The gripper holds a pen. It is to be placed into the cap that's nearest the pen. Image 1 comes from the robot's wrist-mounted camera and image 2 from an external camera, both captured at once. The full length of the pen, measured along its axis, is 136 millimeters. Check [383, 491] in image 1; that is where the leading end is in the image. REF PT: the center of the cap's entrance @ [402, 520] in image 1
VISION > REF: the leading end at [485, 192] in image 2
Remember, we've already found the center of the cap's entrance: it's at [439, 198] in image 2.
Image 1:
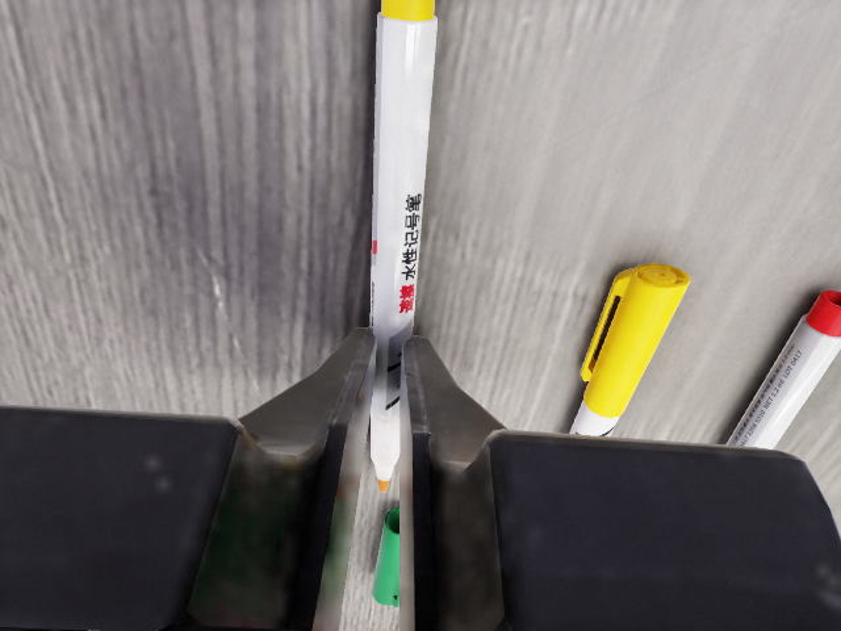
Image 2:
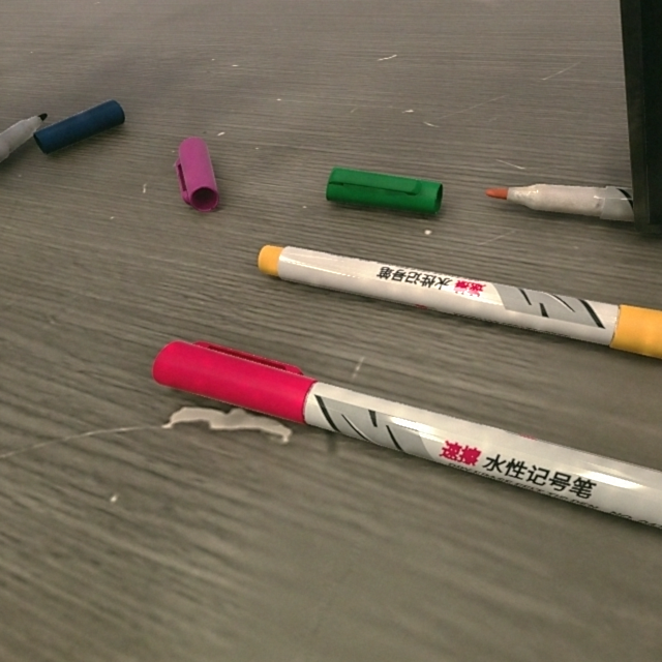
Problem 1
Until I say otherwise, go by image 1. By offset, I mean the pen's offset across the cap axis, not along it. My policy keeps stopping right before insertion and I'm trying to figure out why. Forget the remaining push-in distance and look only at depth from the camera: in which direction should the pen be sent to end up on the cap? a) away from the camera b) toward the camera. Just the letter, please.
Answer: a

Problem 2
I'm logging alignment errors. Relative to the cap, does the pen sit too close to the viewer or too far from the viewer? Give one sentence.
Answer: It sits too close to the viewer.

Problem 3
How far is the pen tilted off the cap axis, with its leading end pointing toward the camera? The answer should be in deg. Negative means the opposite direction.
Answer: -1

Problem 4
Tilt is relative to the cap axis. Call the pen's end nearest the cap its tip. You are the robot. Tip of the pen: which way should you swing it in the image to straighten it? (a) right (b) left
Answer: b
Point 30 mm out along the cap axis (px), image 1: [414, 456]
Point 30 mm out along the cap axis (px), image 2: [531, 211]
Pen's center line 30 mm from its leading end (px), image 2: [581, 200]
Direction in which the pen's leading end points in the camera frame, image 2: [-0.93, -0.17, 0.32]
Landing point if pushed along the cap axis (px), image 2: [444, 187]
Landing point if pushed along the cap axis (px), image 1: [378, 519]
